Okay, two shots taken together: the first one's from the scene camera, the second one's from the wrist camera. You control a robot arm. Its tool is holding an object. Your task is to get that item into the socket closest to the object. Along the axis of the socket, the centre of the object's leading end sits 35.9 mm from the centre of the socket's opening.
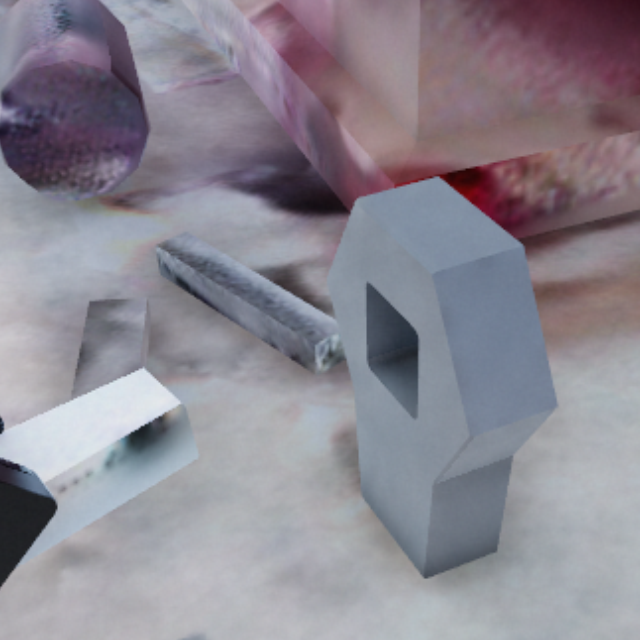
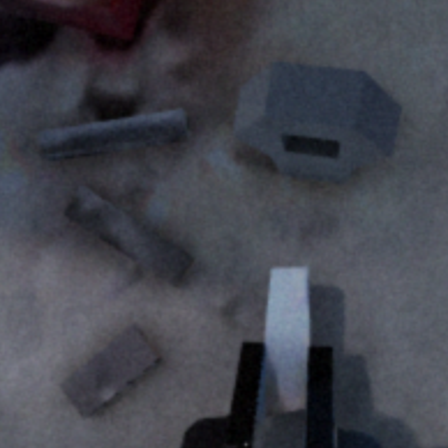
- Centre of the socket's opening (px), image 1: [391, 350]
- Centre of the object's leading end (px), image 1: [174, 411]
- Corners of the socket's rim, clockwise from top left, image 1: [365, 278], [419, 333], [417, 423], [367, 366]
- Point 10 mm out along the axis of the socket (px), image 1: [334, 369]
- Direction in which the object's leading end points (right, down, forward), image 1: [0.82, -0.47, 0.33]
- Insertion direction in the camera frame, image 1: [0.90, -0.31, 0.32]
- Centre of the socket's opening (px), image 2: [310, 146]
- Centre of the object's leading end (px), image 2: [290, 265]
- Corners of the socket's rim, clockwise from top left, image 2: [280, 133], [340, 141], [339, 158], [284, 151]
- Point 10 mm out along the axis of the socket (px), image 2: [304, 180]
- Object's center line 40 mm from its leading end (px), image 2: [285, 398]
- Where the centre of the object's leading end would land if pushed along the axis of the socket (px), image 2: [312, 144]
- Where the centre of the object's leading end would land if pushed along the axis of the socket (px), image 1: [392, 342]
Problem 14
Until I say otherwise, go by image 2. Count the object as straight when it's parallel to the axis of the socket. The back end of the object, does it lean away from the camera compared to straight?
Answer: Yes
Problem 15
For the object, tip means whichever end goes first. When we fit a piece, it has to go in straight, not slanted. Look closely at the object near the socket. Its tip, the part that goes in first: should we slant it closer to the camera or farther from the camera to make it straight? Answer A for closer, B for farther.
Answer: B
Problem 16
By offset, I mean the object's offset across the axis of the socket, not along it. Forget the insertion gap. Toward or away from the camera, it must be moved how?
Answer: Away from the camera
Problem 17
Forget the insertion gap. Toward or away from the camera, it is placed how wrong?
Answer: Too much toward the camera
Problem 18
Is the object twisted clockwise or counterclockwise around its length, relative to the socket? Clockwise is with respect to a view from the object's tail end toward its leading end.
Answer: Clockwise
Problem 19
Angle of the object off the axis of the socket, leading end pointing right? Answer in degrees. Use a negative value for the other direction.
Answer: -8
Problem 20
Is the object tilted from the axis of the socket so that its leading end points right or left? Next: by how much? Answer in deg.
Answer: Left, 8°
